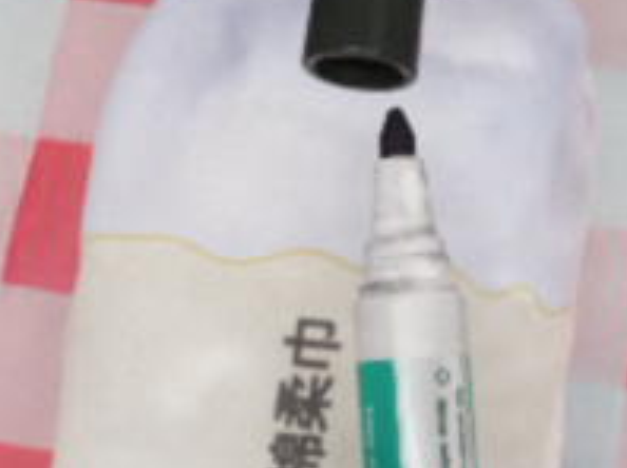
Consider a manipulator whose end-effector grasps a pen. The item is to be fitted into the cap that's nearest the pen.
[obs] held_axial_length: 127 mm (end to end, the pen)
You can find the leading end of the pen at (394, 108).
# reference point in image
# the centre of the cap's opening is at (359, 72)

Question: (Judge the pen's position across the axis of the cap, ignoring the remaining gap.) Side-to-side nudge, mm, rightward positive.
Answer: -6 mm
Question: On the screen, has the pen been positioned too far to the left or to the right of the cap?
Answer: It has been positioned too far to the right.
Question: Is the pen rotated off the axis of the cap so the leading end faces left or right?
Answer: left
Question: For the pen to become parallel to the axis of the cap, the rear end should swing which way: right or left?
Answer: left
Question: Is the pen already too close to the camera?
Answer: No
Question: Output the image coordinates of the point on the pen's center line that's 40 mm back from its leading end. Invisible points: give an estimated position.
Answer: (414, 392)
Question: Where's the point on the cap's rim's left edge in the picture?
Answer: (313, 66)
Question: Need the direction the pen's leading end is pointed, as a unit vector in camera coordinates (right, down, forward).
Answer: [-0.07, -1.00, 0.06]
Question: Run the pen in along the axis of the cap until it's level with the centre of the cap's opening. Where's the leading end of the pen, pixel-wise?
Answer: (397, 84)
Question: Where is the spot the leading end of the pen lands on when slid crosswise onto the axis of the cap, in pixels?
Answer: (355, 97)
